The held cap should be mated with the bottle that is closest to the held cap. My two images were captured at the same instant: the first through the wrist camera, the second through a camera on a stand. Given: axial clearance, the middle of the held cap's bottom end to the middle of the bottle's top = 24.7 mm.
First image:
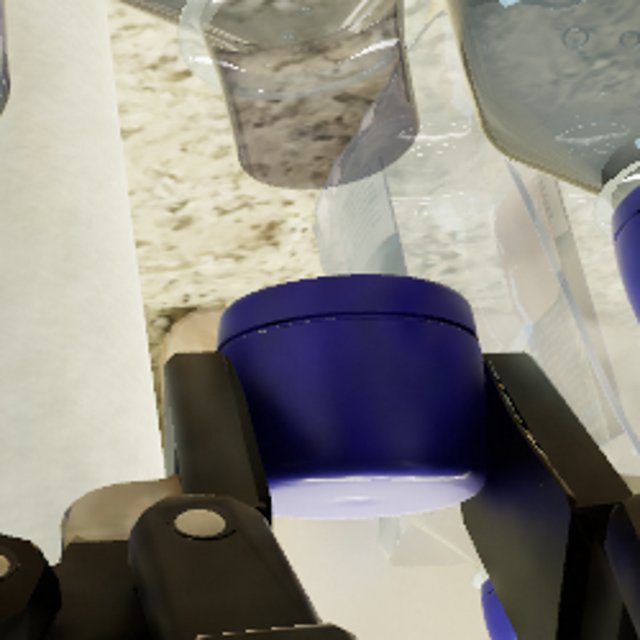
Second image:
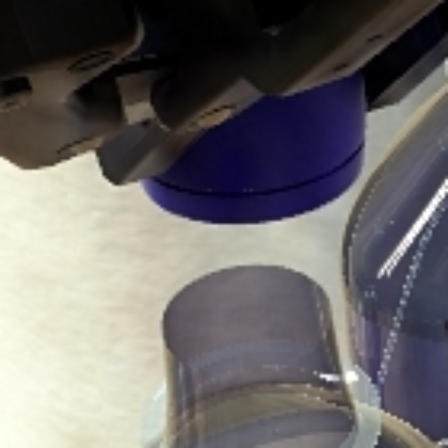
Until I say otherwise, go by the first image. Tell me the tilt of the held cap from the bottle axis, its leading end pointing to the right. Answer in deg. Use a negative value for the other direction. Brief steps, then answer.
Leading end at (343, 312)
20 mm back along its center line: (354, 484)
If it were straight, that would be at (376, 474)
The difference has a component of 23.7 px to the left
At about 9.12 px/mm, that's 23.7 / 9.12 = 2.6 mm
Its tail end leans asin(2.6 / 20) = 7° that way, so its leading end points to the right
=> 7

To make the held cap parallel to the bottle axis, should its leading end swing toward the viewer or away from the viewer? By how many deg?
8° away

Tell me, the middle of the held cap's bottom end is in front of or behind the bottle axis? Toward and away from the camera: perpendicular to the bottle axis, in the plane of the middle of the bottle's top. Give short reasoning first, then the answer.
The first image: leading end at (343, 312), bottle at (328, 142)
The second image: leading end at (252, 173), bottle at (246, 318)
Let g be the gap along the axis, d the offset away from the first image's camera, and s the offset to the right in the first image
s ≈ -2.2 mm
In the first image it looks 19.6 mm out along the axis: 0.85 g + 0.53 d = 19.6
In the second image it looks 3.2 mm across the axis (right is positive): -0.59 d - 0.8 s = 3.2
Solving: g = 24.6 mm, d = -2.4 mm
=> In front
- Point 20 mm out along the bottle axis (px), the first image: (357, 282)
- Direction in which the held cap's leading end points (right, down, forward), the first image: [-0.02, -0.95, 0.32]
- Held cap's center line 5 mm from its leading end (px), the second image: (249, 138)
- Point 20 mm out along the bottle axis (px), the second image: (231, 201)
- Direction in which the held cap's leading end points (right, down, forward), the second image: [0.07, 0.85, 0.53]
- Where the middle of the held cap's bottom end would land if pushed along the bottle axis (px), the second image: (271, 318)
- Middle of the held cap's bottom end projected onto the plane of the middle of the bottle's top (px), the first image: (308, 135)

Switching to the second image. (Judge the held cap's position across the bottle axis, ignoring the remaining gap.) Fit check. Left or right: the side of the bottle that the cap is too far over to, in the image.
Right

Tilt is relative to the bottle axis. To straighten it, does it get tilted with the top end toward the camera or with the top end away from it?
Top toward

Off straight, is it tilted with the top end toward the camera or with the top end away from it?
Top away
